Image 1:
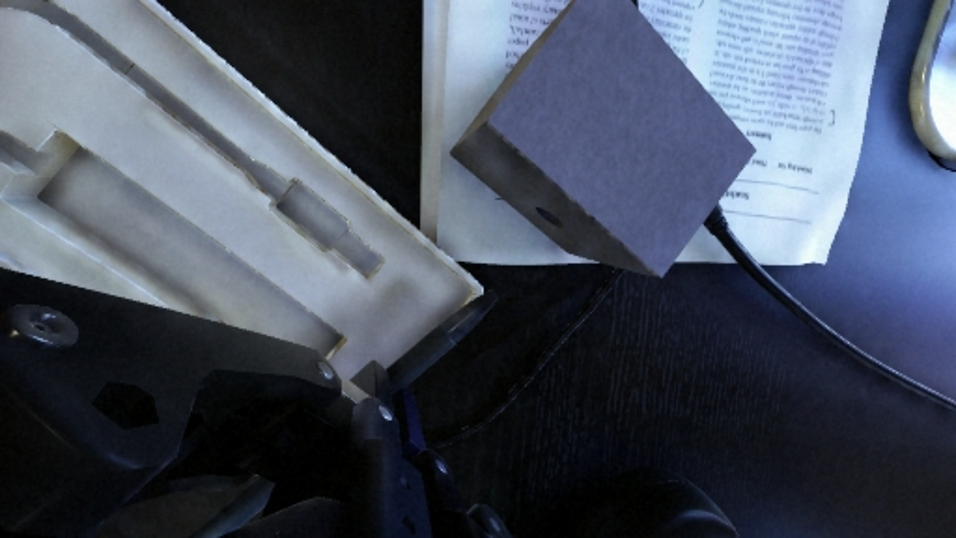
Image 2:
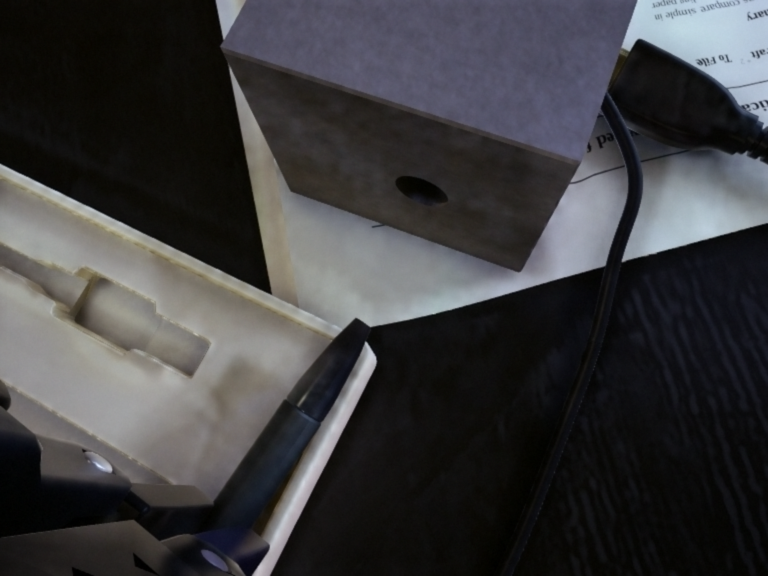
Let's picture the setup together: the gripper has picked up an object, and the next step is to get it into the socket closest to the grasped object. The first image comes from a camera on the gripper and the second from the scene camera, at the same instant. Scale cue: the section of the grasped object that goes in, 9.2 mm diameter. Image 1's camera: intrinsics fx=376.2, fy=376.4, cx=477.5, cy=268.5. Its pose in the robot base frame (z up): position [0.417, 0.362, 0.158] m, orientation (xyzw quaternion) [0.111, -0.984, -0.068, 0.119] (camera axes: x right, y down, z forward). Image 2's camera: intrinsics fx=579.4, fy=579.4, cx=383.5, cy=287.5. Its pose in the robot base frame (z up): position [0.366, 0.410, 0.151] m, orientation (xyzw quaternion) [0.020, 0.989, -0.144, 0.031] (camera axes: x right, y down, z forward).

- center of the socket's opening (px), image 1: (550, 218)
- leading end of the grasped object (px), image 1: (495, 293)
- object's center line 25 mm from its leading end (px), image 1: (440, 339)
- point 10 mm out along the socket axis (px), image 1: (533, 240)
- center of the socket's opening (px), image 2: (421, 191)
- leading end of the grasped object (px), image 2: (363, 322)
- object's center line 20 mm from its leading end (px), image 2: (307, 404)
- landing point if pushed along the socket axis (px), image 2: (420, 188)
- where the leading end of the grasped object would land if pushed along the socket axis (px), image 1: (551, 217)
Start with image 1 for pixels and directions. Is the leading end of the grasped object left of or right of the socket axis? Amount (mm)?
0 mm
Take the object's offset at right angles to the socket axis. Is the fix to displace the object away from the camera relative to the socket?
Yes
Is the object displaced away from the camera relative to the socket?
No
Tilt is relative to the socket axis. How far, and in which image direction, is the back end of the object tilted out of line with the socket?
13° to the left
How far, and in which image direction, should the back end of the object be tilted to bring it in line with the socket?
13° to the right
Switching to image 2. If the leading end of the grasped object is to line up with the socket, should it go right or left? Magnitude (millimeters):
1 mm right
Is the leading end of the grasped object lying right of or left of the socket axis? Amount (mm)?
1 mm left
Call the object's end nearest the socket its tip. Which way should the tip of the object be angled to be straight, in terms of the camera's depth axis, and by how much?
Away from the camera, 6°
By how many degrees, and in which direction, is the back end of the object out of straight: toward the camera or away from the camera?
6°, away from the camera
